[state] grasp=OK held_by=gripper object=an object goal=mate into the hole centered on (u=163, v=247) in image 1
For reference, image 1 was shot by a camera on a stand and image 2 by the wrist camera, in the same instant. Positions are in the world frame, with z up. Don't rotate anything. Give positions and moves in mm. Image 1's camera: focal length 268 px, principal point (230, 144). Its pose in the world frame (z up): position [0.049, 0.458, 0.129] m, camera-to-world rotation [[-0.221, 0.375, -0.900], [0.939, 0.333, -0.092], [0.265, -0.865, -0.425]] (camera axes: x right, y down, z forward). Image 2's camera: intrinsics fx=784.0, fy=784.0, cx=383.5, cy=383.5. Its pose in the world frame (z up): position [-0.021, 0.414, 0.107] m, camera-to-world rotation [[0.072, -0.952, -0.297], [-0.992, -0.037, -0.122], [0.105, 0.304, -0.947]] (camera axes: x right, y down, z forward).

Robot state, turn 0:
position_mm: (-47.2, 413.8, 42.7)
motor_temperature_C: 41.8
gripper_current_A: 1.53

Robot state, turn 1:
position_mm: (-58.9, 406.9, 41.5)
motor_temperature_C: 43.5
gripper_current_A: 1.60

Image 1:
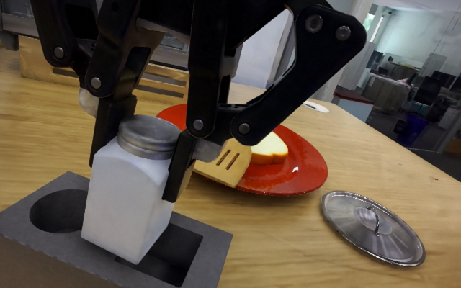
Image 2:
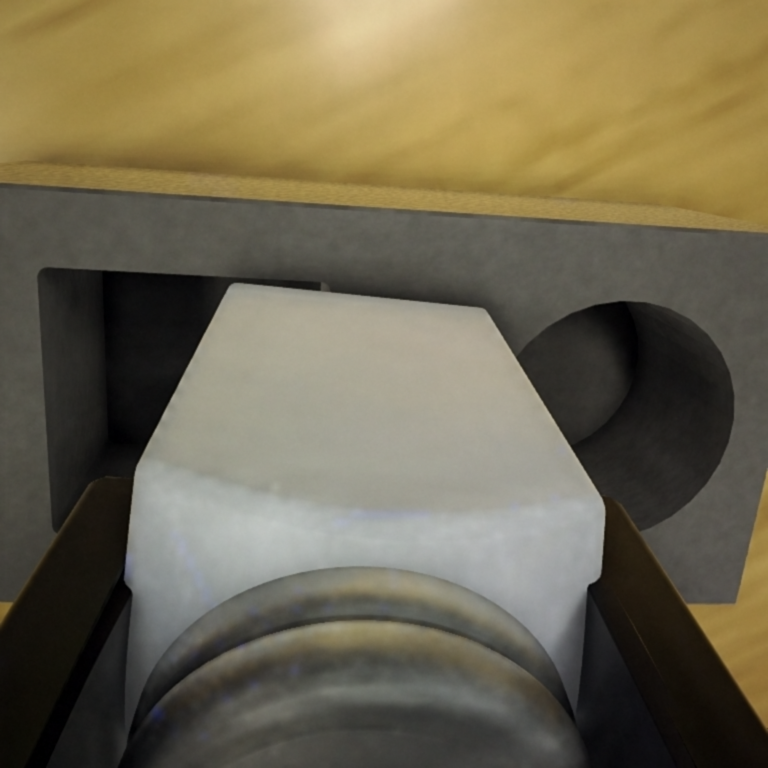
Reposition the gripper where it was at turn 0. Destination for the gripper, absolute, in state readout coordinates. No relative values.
(-47.2, 413.8, 42.7)

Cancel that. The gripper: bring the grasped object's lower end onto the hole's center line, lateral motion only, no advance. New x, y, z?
(-60.2, 428.7, 41.5)

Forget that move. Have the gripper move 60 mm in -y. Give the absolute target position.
(-58.9, 346.9, 41.5)

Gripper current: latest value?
1.60 A
